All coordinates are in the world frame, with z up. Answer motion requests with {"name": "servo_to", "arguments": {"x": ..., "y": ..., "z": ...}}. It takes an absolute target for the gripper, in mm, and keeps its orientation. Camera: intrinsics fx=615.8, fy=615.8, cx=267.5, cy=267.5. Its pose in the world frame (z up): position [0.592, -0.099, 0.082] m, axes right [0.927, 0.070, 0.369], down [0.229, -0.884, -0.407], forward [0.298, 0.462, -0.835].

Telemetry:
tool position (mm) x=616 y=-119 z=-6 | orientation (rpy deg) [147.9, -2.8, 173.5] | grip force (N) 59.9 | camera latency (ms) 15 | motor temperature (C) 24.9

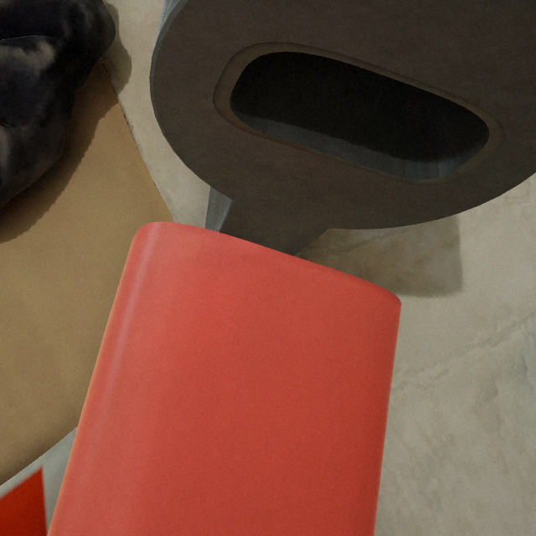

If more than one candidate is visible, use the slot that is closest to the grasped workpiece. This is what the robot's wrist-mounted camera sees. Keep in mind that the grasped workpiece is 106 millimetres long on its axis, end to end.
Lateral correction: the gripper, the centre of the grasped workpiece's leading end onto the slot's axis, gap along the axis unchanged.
{"name": "servo_to", "arguments": {"x": 626, "y": -119, "z": 5}}
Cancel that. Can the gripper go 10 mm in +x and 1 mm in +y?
{"name": "servo_to", "arguments": {"x": 626, "y": -118, "z": -6}}
